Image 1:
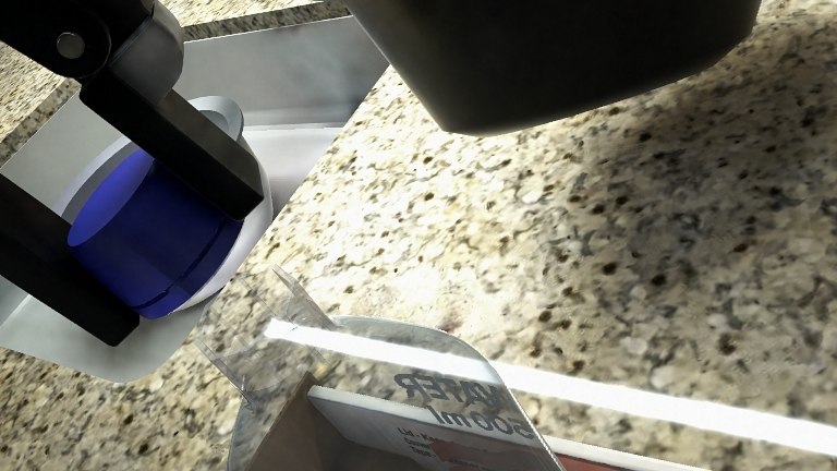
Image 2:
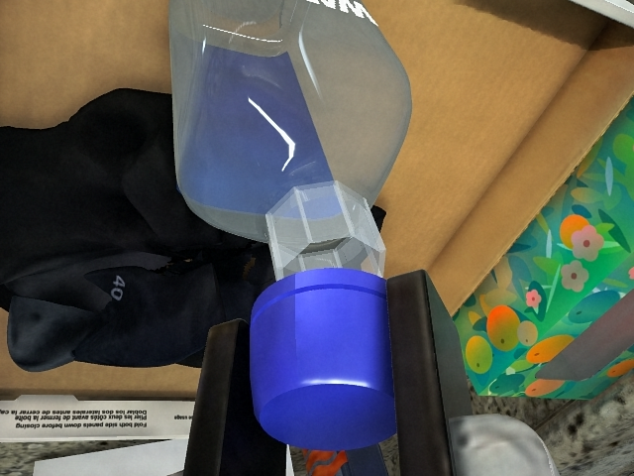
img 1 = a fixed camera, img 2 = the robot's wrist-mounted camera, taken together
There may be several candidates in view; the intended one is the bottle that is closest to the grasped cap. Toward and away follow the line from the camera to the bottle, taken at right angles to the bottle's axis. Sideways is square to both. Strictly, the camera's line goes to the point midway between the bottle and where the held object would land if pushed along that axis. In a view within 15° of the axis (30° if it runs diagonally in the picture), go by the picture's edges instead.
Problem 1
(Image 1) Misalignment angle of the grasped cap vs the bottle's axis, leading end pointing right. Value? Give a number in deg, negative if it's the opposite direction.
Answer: 9.1
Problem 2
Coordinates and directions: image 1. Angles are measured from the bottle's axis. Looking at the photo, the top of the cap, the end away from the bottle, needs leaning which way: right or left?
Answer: right
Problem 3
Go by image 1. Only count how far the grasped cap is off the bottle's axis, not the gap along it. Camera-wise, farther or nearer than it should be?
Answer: Farther
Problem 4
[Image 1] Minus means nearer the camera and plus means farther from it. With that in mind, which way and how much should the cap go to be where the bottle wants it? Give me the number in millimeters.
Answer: -5.1 mm
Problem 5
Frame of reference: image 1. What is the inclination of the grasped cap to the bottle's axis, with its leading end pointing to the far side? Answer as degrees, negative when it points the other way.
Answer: -7.5
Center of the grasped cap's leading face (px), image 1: [195, 257]
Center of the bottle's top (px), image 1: [243, 309]
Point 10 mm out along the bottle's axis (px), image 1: [215, 279]
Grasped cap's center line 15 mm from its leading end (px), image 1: [138, 213]
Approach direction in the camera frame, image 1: [0.45, 0.67, 0.59]
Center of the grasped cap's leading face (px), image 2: [330, 316]
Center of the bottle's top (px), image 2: [331, 273]
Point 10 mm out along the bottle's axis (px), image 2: [342, 308]
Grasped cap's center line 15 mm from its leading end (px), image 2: [332, 385]
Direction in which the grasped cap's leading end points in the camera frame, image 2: [0.00, -0.72, 0.69]
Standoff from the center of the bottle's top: 14.2 mm
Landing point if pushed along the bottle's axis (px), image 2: [316, 264]
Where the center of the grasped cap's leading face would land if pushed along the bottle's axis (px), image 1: [235, 300]
